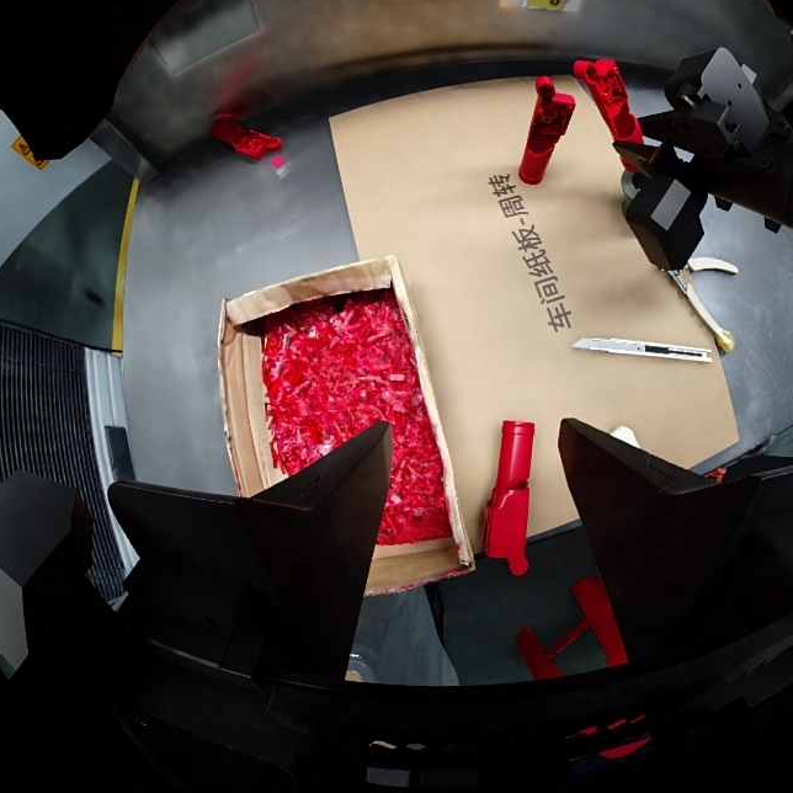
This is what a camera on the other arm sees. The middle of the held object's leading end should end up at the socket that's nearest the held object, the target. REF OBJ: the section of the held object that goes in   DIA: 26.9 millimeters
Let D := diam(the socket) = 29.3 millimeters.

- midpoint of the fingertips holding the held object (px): (622, 137)
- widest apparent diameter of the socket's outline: 30 px
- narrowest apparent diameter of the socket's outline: 24 px
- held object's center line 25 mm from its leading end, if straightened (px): (632, 145)
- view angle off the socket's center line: 36°
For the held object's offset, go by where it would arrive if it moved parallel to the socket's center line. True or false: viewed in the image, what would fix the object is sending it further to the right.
True
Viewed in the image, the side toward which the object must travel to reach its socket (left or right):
Right
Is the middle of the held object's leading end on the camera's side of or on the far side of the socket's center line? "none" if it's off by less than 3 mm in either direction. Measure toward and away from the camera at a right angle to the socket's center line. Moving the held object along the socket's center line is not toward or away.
far side
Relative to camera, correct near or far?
Near
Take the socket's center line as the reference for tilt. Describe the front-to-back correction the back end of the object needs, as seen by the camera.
Leaning toward the camera
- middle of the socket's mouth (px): (646, 180)
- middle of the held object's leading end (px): (635, 162)
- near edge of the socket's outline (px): (649, 193)
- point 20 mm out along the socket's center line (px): (644, 167)
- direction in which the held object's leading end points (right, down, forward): [0.58, 0.12, 0.80]
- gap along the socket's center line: 14.3 mm
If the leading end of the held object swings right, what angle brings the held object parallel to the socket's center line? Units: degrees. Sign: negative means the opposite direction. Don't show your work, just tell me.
-3
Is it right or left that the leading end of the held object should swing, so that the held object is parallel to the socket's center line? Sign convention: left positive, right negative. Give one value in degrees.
3
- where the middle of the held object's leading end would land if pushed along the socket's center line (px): (637, 171)
